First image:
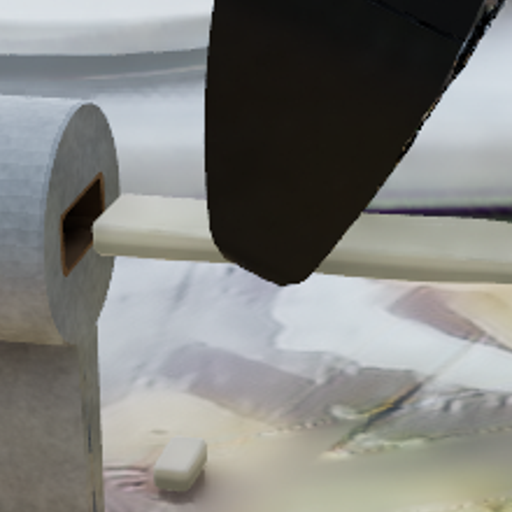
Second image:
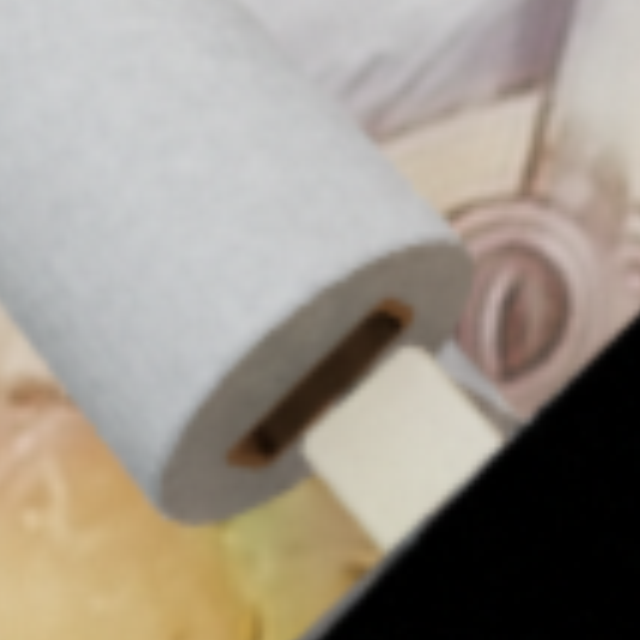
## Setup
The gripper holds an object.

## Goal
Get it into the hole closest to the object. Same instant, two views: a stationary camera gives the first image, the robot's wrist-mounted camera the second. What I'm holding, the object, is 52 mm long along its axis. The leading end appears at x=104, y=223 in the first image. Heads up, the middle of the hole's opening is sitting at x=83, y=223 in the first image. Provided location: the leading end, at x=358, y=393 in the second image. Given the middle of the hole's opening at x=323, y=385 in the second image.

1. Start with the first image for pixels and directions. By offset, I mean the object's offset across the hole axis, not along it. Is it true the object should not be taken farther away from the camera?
Yes

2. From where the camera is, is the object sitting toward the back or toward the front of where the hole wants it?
back

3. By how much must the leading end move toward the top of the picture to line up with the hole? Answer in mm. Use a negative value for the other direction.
0
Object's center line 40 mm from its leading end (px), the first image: x=427, y=249
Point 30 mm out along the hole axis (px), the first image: x=323, y=240
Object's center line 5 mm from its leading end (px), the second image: x=399, y=443
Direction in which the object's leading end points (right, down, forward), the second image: [-0.63, -0.64, 0.44]
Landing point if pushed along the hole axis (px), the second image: x=339, y=371
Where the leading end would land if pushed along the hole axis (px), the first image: x=87, y=221

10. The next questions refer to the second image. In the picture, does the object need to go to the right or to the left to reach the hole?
It needs to go to the left.

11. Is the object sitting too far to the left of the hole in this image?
No
